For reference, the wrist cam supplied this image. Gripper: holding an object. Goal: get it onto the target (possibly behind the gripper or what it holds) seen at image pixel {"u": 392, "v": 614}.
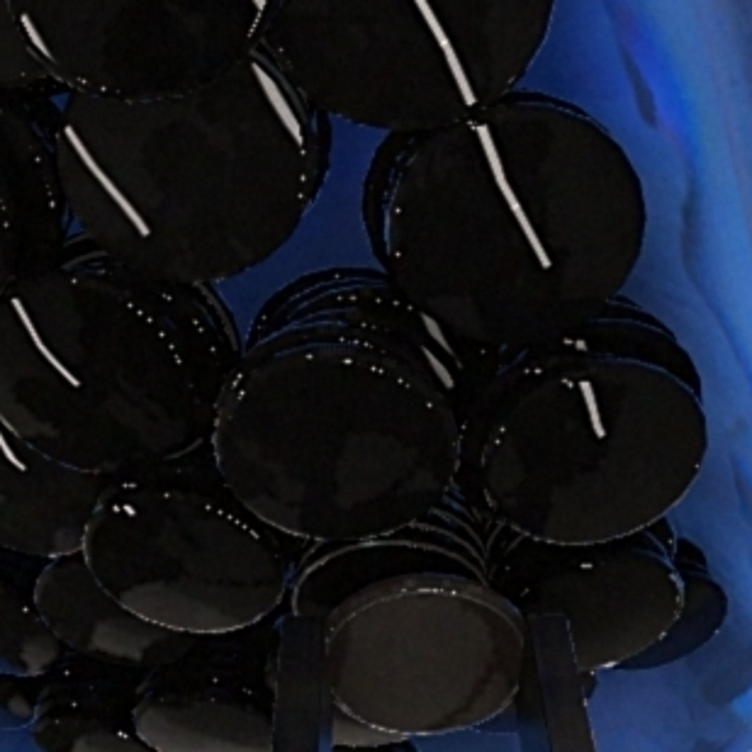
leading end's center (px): (424, 655)
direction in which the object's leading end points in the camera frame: [-0.10, -0.40, 0.91]
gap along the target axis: 9.5 mm
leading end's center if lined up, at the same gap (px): (393, 657)
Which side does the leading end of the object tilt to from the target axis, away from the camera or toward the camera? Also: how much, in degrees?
11.3 degrees away
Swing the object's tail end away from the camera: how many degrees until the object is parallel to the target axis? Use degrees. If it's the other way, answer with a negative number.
11.3
